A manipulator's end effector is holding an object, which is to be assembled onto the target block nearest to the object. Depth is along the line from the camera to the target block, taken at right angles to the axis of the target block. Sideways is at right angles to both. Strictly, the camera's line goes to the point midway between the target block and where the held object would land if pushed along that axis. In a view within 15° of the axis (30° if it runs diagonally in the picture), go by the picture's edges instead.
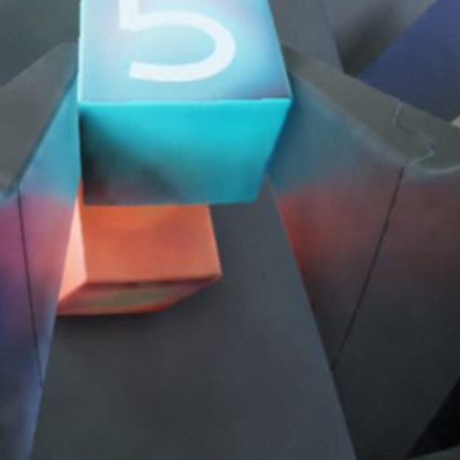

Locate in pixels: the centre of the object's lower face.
(164, 136)
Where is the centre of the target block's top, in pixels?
(147, 210)
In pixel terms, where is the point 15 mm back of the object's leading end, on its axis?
(171, 85)
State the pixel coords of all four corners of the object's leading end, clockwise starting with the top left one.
(85, 75), (233, 73), (254, 203), (82, 207)
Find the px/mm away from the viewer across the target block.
4.1
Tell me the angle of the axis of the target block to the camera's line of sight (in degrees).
34.0°
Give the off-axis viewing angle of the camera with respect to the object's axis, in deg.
34.7°
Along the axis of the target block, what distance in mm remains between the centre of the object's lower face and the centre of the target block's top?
16.3 mm
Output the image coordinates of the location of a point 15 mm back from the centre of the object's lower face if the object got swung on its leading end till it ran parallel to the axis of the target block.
(203, 94)
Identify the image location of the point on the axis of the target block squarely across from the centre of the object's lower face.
(185, 177)
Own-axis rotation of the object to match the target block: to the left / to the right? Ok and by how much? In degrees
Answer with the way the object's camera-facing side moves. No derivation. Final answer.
right, 7.9°
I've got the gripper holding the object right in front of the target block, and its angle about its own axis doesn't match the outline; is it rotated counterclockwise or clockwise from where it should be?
It's rotated 7.9° clockwise from where it should be.
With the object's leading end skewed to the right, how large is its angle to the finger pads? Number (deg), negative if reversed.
-0.4
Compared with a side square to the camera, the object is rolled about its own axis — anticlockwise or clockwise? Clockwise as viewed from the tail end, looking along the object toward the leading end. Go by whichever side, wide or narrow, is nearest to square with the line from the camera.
anticlockwise
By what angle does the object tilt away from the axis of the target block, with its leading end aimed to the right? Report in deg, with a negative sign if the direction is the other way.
18.8
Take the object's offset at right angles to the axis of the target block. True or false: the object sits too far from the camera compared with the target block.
True
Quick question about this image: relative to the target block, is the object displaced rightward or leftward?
It's displaced leftward.
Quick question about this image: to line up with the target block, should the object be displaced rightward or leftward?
It should be displaced rightward.
